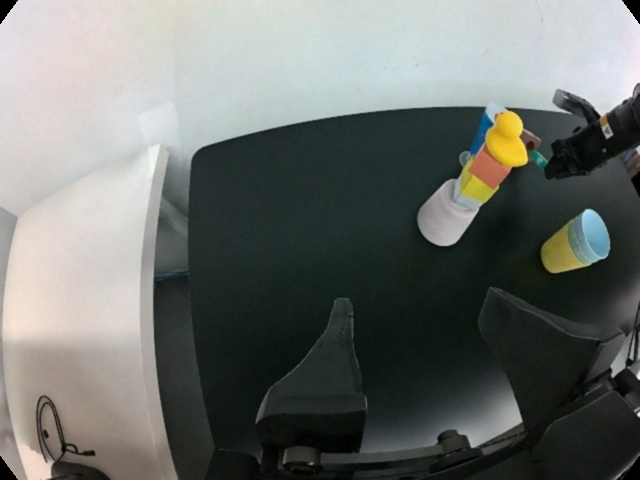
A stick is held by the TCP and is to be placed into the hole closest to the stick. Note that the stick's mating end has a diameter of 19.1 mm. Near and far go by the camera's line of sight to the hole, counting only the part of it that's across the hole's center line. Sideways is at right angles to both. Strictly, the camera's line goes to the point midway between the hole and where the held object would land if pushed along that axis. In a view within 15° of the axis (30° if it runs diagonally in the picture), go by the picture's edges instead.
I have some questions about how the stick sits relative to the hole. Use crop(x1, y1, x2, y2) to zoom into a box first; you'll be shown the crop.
crop(480, 110, 580, 210)
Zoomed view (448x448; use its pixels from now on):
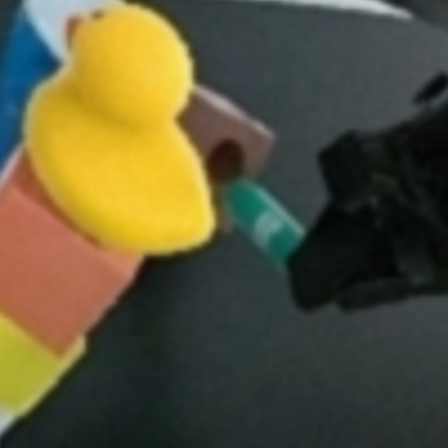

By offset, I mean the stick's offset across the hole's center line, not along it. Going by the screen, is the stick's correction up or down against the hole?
The correction is up on the screen.

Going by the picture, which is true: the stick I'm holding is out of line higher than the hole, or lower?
lower

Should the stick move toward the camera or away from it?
toward

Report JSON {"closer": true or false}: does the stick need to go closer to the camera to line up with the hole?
{"closer": true}
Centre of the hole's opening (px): (225, 161)
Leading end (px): (236, 194)
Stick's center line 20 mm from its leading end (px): (262, 219)
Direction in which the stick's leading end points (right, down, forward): [0.02, -0.72, 0.69]

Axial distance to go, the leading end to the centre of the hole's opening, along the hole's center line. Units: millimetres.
Unclear at this size: probably 0 to 25 mm. A closer look would help.
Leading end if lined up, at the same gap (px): (232, 167)
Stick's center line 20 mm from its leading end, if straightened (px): (261, 216)
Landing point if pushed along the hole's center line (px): (230, 188)
